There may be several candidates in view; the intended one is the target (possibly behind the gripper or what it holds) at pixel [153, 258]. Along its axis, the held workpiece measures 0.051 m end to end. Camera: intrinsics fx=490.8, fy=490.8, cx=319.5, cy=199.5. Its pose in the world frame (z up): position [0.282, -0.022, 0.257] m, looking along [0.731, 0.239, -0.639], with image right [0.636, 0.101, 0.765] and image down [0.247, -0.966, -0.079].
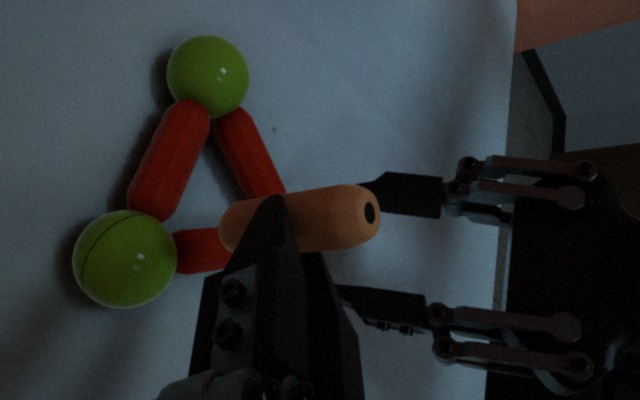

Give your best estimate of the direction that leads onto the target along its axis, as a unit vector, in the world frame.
[0.00, 0.00, -1.00]
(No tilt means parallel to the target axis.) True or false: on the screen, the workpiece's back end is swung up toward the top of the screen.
True
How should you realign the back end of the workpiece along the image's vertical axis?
Tilt it down
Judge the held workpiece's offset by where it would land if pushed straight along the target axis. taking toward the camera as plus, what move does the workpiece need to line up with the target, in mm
+13.3 mm
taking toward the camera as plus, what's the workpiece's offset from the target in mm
-13.3 mm
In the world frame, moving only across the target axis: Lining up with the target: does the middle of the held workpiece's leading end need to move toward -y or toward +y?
-y
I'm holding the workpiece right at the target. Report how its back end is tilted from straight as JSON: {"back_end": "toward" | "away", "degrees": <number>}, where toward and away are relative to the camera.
{"back_end": "away", "degrees": 7.1}
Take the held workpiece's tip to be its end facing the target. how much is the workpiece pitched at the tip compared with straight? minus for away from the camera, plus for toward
+7.1°
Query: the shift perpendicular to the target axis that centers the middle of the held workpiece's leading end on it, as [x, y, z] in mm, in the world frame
[-11.3, -10.9, 0.0]
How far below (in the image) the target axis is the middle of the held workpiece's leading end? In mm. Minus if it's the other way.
-8.3
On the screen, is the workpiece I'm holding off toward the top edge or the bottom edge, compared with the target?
top
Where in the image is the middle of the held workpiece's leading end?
[231, 230]
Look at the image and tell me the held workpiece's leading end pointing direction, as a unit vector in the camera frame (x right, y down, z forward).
[-0.84, 0.13, 0.54]
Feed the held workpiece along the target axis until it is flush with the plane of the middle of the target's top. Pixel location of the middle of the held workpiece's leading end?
[186, 233]
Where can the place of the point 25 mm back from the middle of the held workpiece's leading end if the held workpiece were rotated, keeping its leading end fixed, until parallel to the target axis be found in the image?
[286, 227]
